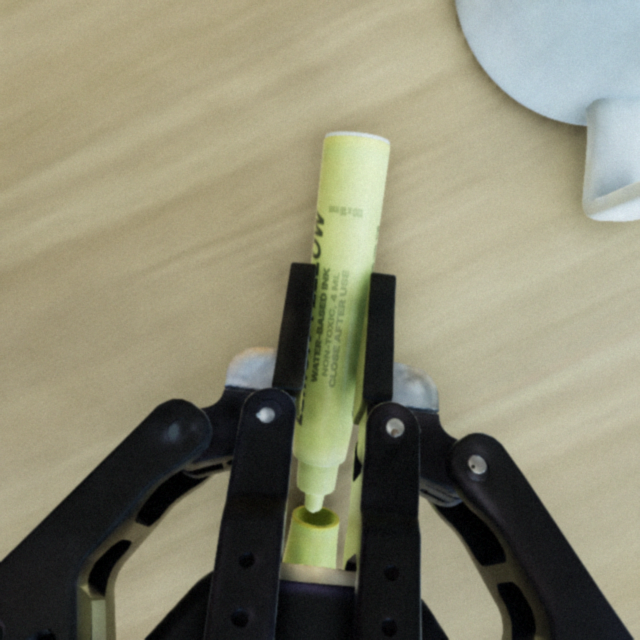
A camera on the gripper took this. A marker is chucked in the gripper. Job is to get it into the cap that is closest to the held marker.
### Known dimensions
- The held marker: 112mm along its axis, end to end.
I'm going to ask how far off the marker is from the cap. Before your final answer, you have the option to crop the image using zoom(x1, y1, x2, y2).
zoom(210, 430, 400, 620)
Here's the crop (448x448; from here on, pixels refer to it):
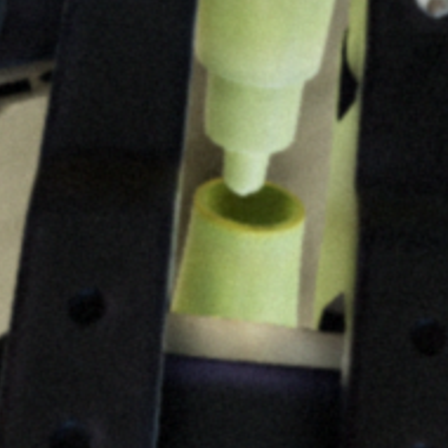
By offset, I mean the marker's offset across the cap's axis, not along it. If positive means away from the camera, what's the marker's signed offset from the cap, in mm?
-9.4 mm
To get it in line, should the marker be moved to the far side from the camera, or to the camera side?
To the far side from the camera, 9.4 mm.
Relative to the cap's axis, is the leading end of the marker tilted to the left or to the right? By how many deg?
Right, 1°
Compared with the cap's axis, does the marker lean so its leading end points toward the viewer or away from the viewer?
Away
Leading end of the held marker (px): (241, 195)
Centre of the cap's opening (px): (250, 202)
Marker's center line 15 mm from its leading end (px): (254, 89)
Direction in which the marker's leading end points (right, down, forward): [-0.11, 0.98, 0.16]
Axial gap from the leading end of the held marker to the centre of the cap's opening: 5.4 mm
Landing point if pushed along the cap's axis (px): (236, 234)
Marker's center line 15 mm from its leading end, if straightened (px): (257, 85)
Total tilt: 5°
